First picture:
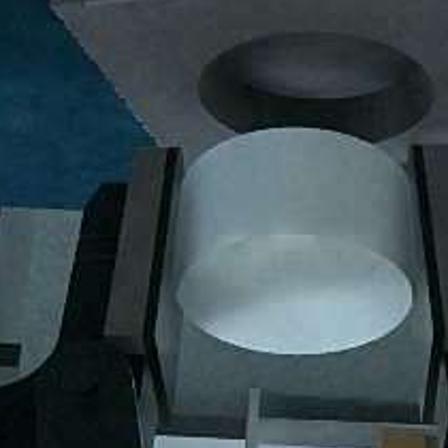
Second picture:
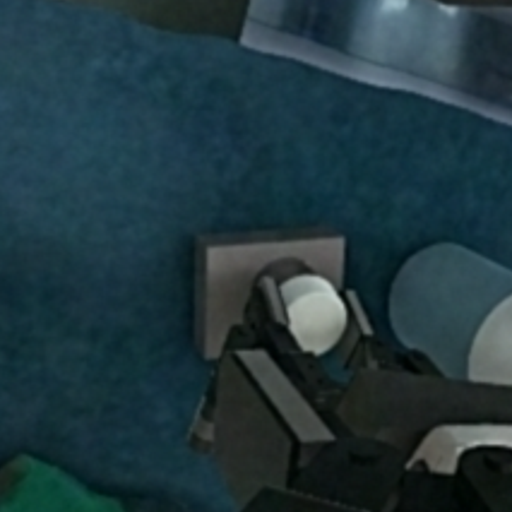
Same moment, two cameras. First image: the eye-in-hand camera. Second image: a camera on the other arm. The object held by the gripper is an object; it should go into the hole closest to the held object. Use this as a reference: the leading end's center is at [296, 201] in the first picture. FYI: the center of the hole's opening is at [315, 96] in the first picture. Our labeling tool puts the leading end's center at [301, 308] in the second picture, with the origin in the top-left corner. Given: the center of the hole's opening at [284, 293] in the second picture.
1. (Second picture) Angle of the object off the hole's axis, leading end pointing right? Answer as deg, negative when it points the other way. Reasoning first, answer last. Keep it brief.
Leading end at [301, 308]
10 mm back along its center line: [307, 318]
If it were straight, that would be at [308, 314]
The difference has a component of 1.0 px left
At about 1.91 px/mm, that's 1.0 / 1.91 = 0.5 mm
Its back end leans asin(0.5 / 10) = 3° that way, so its leading end points right
Answer: 3
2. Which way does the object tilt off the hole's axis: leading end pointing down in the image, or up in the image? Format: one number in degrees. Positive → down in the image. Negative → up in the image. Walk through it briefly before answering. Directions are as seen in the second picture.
Leading end at [301, 308]
10 mm back along its center line: [307, 318]
If it were straight, that would be at [308, 314]
The difference has a component of 4.0 px down in the image
At about 2.01 px/mm, that's 4.0 / 2.01 = 2.0 mm
Its back end leans asin(2.0 / 10) = 12° that way, so its leading end points up in the image
Answer: -12
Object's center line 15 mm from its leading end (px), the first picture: [294, 284]
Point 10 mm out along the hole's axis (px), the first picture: [313, 151]
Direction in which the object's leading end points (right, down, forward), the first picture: [0.02, -0.80, 0.60]
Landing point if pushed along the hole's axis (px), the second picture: [288, 295]
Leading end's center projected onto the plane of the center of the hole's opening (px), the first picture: [300, 94]
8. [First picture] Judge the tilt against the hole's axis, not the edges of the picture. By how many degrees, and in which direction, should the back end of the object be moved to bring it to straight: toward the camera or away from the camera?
12°, away from the camera
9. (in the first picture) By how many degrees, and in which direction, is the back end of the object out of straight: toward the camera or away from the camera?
12°, toward the camera
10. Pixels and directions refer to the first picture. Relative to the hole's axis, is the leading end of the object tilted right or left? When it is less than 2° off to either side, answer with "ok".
ok
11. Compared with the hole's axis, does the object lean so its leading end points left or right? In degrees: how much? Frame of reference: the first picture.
Left, 1°
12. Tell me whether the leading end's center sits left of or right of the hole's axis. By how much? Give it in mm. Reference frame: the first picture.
Left, 2.4 mm
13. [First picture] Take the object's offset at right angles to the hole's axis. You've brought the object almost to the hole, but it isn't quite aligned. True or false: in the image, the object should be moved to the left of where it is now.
False
